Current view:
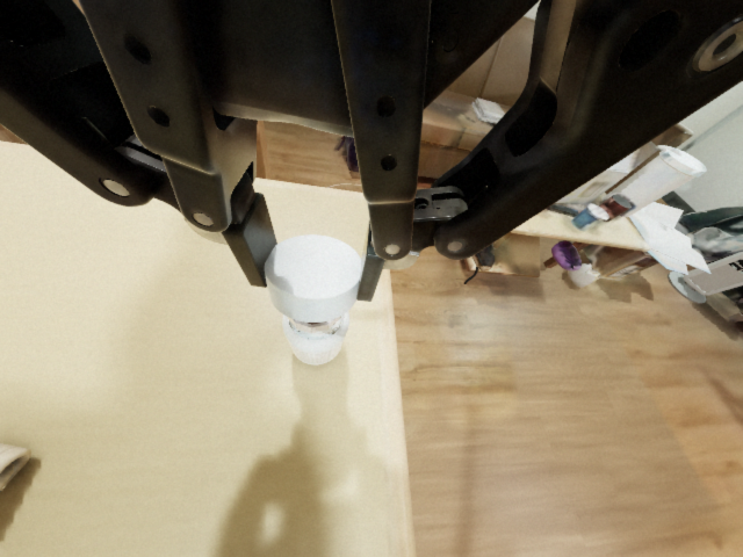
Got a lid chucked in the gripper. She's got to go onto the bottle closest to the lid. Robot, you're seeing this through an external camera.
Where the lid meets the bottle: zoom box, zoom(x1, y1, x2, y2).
zoom(220, 240, 410, 430)
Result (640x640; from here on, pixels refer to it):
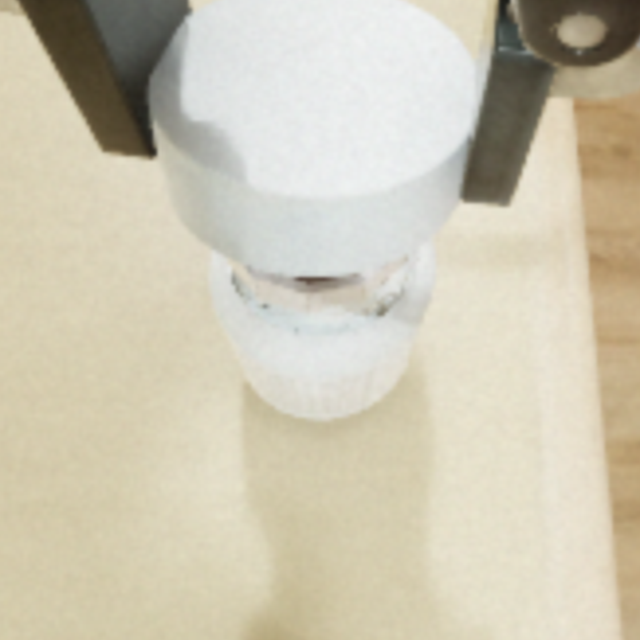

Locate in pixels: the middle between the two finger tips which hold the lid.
[324, 128]

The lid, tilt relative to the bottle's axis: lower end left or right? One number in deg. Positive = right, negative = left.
-2.3

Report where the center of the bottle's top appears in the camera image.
[320, 196]

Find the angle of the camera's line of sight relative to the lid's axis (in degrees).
42.8°

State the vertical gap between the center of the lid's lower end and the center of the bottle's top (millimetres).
29.6 mm

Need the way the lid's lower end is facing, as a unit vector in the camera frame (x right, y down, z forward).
[-0.19, 0.70, 0.69]

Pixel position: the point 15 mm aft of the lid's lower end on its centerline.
[323, 81]

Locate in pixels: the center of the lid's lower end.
[321, 155]

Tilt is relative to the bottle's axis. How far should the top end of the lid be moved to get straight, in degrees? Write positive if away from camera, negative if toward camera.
-14.8°

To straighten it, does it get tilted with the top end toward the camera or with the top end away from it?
Top toward

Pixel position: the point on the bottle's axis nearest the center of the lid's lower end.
[316, 116]

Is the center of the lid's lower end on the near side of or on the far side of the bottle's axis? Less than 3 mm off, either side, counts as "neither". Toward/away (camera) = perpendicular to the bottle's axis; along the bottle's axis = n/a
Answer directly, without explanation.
near side

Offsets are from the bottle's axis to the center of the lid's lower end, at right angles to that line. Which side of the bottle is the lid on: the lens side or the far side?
the lens side

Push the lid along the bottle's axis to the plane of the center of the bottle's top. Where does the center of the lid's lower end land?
[324, 230]
